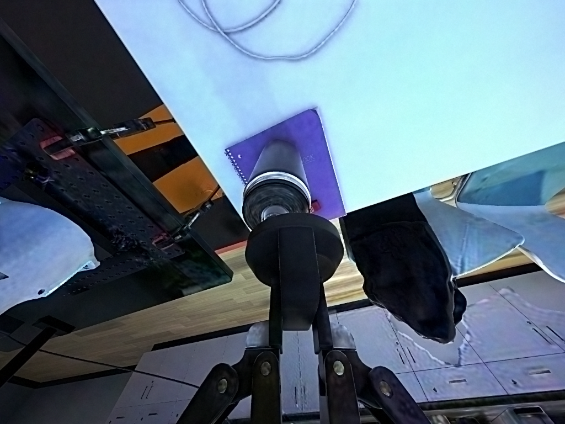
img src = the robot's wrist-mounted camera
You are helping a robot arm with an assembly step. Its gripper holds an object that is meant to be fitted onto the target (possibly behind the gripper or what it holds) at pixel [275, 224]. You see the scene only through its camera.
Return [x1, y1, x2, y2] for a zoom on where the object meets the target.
[190, 160, 370, 340]
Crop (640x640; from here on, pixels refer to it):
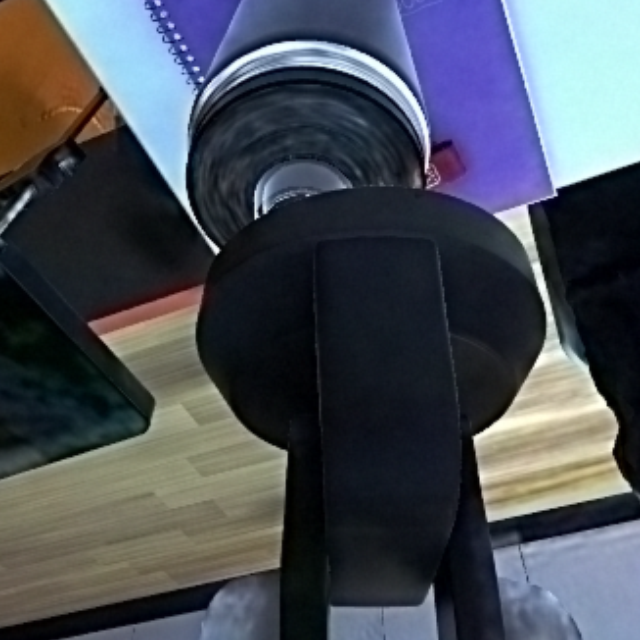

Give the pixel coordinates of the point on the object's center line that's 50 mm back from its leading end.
[382, 537]

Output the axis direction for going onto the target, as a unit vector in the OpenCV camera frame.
[0.01, -0.54, 0.84]

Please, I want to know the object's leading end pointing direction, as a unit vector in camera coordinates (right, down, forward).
[-0.01, -0.67, 0.74]

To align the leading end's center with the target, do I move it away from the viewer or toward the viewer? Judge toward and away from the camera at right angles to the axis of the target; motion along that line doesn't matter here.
away

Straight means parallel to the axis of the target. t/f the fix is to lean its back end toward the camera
true

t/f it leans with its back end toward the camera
false

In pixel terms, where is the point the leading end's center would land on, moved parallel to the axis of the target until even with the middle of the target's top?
[362, 219]

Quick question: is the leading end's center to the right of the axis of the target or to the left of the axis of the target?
right

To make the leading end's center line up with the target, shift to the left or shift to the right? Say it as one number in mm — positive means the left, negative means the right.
16.7

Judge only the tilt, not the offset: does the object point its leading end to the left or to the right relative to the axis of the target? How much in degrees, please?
left, 1°

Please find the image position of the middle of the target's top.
[303, 229]

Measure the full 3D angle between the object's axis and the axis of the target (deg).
10°
